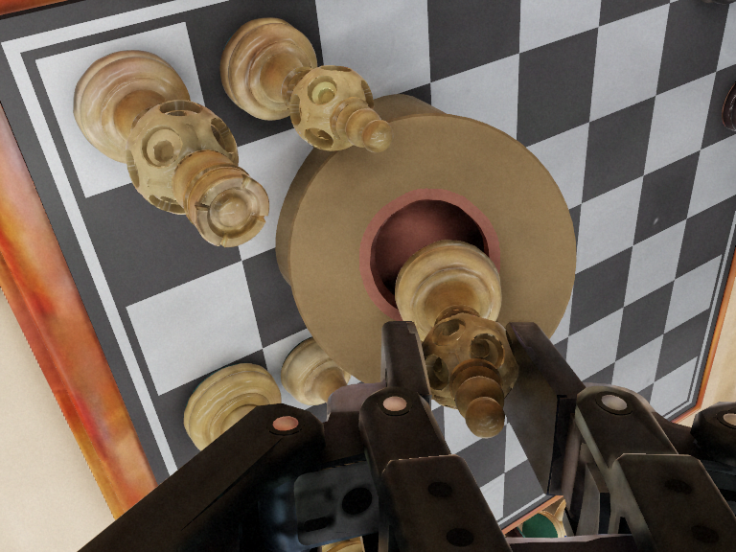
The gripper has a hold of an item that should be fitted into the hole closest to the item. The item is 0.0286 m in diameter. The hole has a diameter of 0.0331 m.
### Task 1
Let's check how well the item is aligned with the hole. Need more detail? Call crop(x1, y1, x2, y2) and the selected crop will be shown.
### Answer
crop(300, 200, 620, 520)
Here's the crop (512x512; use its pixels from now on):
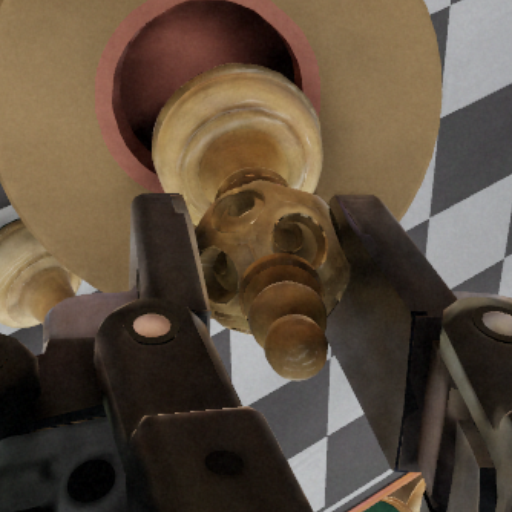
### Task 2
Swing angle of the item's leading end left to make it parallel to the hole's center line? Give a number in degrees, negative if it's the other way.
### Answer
-5.4
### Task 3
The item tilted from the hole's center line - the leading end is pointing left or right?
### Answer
left
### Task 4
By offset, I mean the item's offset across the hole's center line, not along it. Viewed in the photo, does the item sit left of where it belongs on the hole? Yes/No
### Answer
No
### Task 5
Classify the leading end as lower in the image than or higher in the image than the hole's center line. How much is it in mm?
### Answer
lower, 7.5 mm
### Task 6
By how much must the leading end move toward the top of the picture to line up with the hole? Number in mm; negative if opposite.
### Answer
+7.5
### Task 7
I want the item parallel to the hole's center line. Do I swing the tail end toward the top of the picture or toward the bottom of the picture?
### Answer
up
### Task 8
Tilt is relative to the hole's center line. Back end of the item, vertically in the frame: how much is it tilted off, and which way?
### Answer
13.8°, down
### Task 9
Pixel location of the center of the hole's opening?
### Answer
[207, 95]
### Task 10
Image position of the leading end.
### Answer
[236, 142]
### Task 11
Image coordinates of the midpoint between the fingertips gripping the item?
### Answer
[254, 252]
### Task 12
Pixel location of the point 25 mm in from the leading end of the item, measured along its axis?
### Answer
[255, 203]
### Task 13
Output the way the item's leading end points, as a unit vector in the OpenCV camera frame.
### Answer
[-0.01, -0.35, 0.94]
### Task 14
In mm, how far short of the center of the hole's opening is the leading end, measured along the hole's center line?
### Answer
Unclear from nearly end-on: probably 0 to 13 mm. A side view would help.
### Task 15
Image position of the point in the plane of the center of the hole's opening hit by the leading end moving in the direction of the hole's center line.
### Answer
[235, 138]
